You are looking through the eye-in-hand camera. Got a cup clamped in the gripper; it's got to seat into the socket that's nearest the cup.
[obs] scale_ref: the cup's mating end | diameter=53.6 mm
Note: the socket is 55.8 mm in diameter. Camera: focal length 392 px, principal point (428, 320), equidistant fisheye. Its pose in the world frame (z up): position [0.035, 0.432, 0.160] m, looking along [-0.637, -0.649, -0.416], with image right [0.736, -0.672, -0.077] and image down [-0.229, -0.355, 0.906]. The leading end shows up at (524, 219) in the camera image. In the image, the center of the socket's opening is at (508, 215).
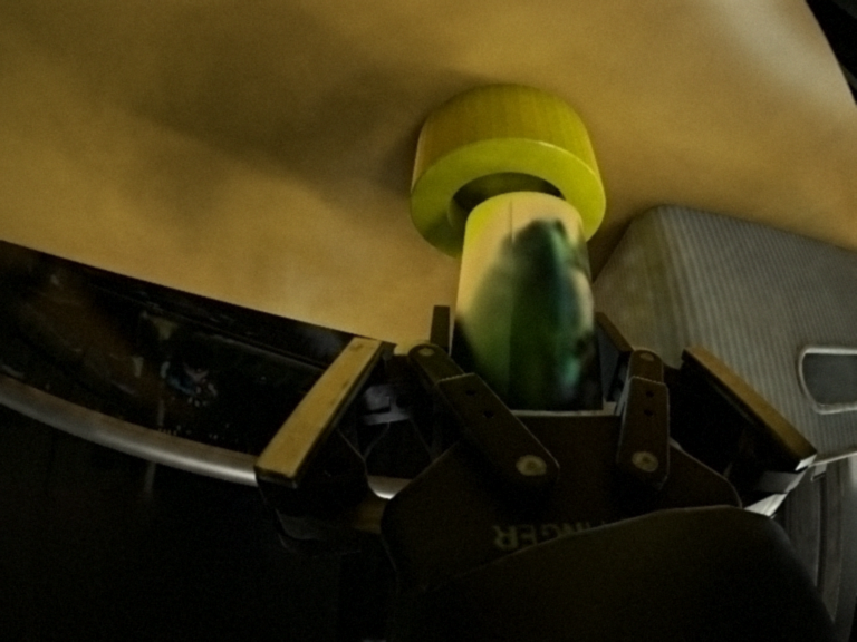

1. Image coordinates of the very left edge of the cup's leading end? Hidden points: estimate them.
(470, 220)

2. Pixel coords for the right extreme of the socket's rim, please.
(568, 213)

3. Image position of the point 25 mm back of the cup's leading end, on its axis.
(525, 270)

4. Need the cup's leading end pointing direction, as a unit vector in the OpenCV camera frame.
[0.07, -0.97, 0.25]

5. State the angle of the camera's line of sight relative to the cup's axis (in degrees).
60

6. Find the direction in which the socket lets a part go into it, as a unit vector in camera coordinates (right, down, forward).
[0.08, -0.91, 0.42]

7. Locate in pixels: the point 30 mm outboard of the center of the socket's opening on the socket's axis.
(510, 270)

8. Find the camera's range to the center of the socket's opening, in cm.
18.3 cm

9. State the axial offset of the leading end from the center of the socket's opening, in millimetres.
4.7

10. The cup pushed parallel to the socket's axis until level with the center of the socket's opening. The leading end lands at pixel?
(523, 211)

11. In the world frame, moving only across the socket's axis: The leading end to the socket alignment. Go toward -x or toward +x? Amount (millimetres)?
7.7 mm -x

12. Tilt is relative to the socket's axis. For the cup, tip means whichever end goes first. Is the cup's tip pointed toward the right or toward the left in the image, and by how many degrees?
Toward the right, 2°

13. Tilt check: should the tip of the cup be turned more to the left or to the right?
left

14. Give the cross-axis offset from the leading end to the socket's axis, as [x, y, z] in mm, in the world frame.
[-7.7, 1.1, 0.0]

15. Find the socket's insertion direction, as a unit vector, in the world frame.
[0.00, 0.00, -1.00]

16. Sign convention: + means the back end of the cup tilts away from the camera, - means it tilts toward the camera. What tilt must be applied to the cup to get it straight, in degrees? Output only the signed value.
-10

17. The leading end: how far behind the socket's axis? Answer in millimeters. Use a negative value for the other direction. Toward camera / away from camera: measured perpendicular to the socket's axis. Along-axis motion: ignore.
-2.8
